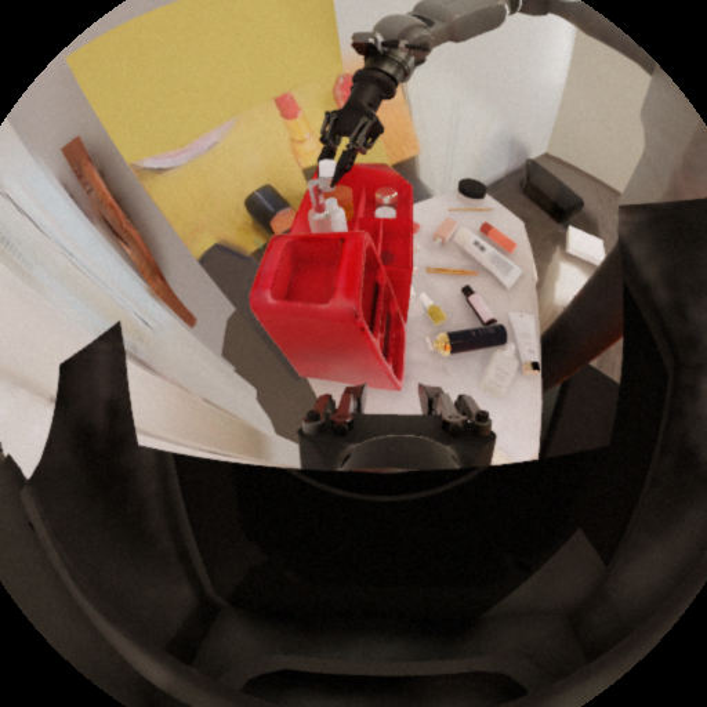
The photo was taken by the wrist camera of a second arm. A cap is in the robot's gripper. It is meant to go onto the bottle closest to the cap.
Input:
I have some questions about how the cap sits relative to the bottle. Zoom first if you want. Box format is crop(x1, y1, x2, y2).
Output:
crop(260, 120, 400, 260)
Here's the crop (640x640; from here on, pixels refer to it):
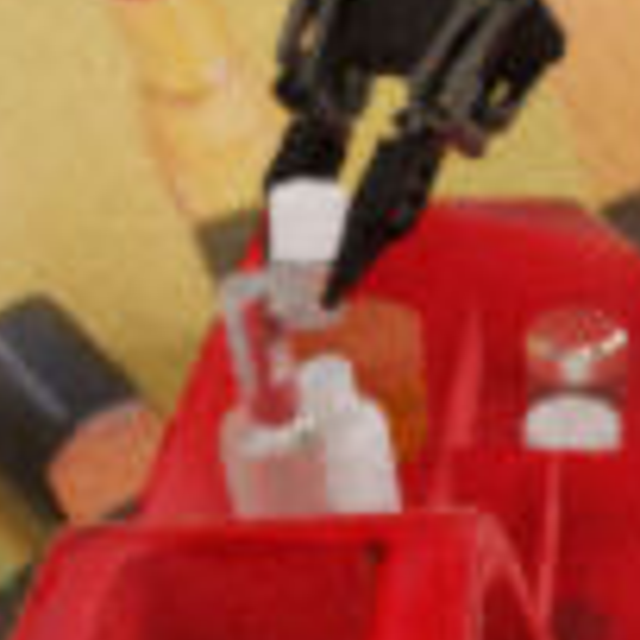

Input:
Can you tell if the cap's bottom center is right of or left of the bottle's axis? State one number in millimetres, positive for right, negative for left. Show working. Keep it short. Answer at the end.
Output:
Bottom at (305,316), bottle at (322,372)
Gap along the axis ≈ 24.8 mm
Pushed straight on, it lands at (316,376)
Its miss has a component of 5.9 px left
Scale that way ≈ 2.96 px/mm
Offset = 5.9 / 2.96 = 2.0 mm
Final answer: -2.0

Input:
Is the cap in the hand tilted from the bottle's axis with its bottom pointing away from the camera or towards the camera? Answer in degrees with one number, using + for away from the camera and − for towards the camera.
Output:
-11

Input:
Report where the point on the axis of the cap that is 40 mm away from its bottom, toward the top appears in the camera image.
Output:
(308,203)

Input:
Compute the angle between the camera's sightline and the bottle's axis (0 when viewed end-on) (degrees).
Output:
56°

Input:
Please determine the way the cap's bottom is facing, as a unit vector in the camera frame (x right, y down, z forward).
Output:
[-0.07, 0.60, 0.80]
